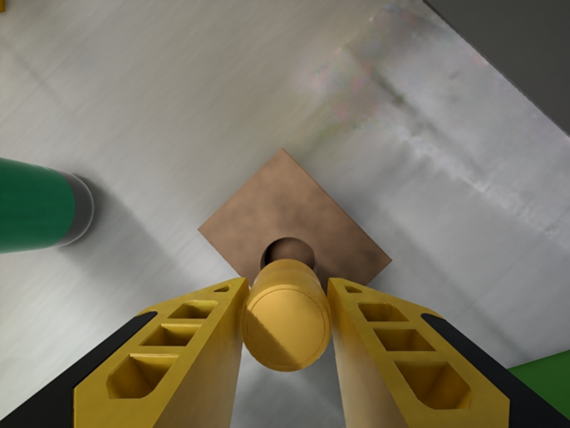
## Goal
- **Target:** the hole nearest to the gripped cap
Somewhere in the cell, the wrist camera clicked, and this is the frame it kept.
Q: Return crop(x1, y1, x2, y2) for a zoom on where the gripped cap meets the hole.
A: crop(190, 180, 360, 350)
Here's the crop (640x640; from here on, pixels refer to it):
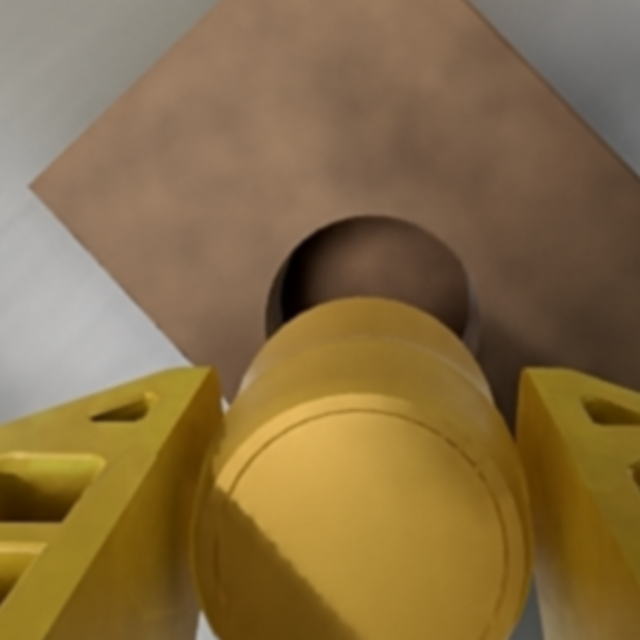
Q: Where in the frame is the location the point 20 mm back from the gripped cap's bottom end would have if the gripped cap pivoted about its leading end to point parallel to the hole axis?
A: (358, 487)
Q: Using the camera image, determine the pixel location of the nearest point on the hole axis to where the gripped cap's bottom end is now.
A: (366, 377)
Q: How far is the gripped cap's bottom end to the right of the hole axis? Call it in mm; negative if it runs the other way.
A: -0.2
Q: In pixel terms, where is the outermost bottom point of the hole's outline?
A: (372, 432)
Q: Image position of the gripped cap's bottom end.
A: (364, 425)
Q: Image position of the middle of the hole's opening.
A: (372, 323)
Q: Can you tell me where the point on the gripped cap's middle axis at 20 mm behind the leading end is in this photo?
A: (362, 491)
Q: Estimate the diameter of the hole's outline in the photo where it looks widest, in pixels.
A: 218
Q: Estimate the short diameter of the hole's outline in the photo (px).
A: 213
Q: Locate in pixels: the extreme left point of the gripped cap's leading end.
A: (236, 424)
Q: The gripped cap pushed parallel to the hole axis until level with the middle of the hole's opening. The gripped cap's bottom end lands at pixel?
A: (371, 359)
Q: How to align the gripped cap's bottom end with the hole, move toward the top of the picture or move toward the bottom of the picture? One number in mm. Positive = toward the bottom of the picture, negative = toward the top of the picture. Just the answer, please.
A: -6.2
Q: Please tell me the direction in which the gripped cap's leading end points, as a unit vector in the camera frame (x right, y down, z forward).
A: [0.02, 0.01, 1.00]
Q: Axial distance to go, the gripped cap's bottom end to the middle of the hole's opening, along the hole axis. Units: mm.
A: Can't tell exactly when looking along the axis: about 24 to 39 mm. A look from the side would help.
